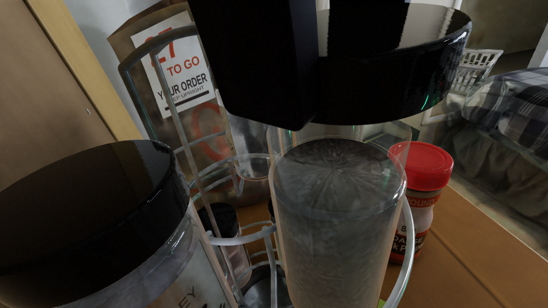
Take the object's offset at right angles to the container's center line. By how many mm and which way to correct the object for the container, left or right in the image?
3 mm left

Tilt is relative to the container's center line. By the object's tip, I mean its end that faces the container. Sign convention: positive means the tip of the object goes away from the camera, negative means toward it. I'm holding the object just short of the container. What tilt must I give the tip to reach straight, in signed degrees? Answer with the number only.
-7

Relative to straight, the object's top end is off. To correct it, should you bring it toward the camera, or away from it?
away

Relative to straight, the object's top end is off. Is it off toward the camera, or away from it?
toward
